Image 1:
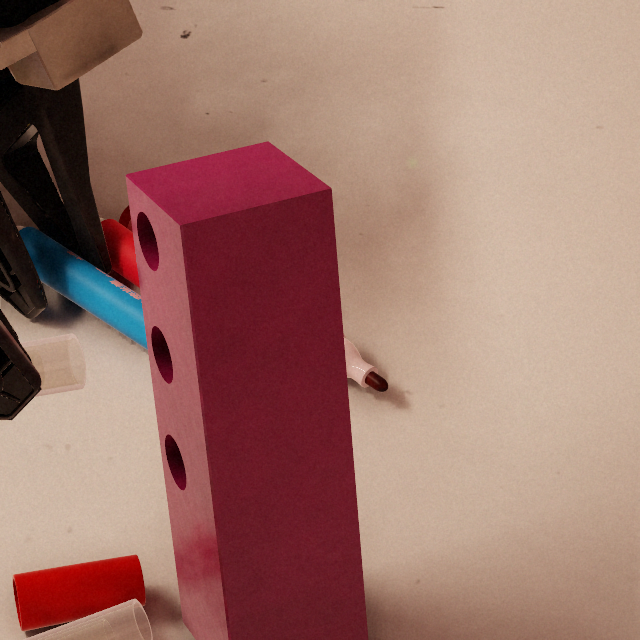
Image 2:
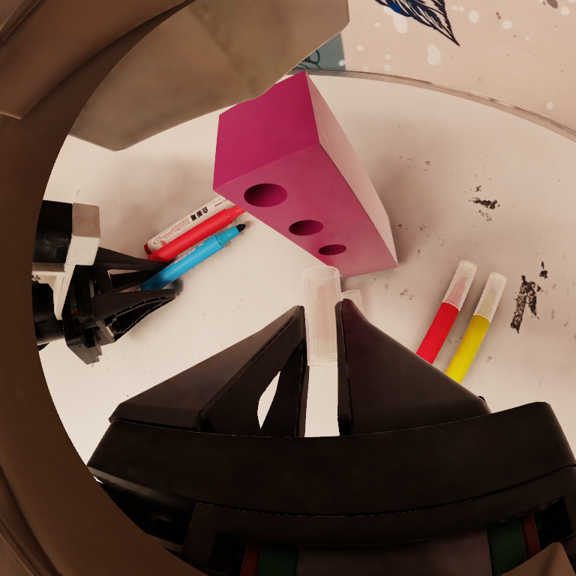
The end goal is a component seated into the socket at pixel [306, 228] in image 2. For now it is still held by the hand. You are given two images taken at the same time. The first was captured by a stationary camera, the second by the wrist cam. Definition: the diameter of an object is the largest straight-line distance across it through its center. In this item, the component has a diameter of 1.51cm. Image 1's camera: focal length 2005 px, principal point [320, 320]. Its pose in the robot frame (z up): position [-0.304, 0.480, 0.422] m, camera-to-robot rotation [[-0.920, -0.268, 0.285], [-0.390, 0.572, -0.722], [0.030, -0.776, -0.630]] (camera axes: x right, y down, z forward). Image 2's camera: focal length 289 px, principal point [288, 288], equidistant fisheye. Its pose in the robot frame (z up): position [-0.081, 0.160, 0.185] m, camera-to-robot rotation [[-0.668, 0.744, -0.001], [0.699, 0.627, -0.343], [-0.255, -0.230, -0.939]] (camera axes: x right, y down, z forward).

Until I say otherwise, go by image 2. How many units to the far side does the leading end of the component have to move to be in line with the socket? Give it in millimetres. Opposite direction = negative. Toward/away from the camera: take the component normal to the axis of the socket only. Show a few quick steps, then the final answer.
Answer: Image 2: leading end at [320, 273], socket at [306, 228]
Image 1: leading end at [77, 361], socket at [162, 354]
Let g be the gap along the axis, d the offset away from image 2's camera, and s the offset to the right in image 2
s ≈ 4.1 mm
In image 2 it looks 18.5 mm out along the axis: 0.9 g + 0.44 d - 0.01 s = 18.5
In image 1 it looks -4.2 mm across the axis (down is positive): 0.64 d + 0.76 s = -4.2
Solving: g = 26.2 mm, d = -11.4 mm
So: +11.4
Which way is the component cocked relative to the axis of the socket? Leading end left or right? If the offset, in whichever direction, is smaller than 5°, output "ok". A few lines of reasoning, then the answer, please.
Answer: Leading end at [320, 273]
30 mm back along its center line: [325, 347]
If it were straight, that would be at [327, 348]
The difference has a component of 1.8 px left
At about 2.64 px/mm, that's 1.8 / 2.64 = 0.7 mm
Its back end leans asin(0.7 / 30) = 1° that way, so its leading end points right
So: ok
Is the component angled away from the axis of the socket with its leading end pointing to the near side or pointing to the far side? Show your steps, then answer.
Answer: If it were straight, the component would be seen about 73° from end-on
It's seen about 67° from end-on
Its back end leans 73 - 67 = 6° to the near side, so its leading end points to the far side
So: far side
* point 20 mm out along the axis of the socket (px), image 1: [93, 373]
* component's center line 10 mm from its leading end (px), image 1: [41, 367]
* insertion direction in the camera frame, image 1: [0.91, -0.24, 0.34]
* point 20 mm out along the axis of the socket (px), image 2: [310, 268]
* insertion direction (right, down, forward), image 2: [-0.07, -0.96, 0.25]
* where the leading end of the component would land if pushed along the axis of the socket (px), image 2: [313, 215]
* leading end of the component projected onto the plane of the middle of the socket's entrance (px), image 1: [168, 336]
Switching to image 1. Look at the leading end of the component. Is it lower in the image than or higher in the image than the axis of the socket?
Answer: higher
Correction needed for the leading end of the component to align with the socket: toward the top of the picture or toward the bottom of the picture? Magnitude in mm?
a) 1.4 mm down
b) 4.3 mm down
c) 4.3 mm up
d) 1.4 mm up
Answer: b
